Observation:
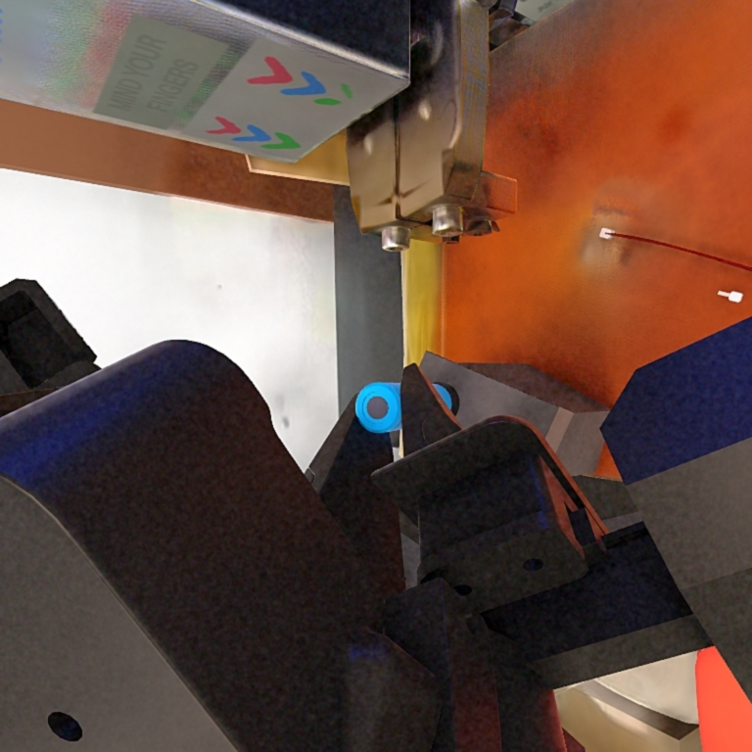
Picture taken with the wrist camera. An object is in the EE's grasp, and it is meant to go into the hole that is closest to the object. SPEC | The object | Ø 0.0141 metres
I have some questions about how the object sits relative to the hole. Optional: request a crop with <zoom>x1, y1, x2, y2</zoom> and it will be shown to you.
<zoom>330, 340, 470, 480</zoom>
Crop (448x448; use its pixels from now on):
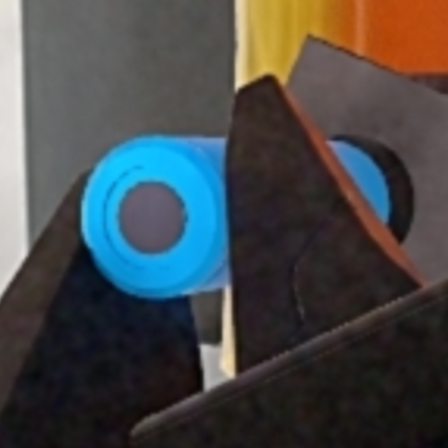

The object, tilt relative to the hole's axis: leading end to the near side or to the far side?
far side

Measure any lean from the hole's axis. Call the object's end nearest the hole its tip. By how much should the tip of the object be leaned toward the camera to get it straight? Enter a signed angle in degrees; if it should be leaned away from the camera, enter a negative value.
4°

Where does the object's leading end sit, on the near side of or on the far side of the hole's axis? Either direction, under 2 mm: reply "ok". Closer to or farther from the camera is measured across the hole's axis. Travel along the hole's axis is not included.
ok

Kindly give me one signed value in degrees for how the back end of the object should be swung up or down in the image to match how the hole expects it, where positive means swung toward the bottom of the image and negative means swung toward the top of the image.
-5°

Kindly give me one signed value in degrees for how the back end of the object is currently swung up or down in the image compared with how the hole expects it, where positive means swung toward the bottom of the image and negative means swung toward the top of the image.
+5°

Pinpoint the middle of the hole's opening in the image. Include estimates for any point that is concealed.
(347, 203)

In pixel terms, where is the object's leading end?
(330, 203)

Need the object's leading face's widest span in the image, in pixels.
126

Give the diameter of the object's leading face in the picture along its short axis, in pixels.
119

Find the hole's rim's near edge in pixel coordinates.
(413, 217)

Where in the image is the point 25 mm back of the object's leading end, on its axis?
(251, 209)

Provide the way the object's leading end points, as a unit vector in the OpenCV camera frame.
[0.41, 0.02, 0.91]

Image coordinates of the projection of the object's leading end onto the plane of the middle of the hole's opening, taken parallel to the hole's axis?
(341, 206)

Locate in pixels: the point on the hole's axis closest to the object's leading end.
(336, 201)

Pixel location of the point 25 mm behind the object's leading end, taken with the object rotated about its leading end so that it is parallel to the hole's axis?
(238, 183)
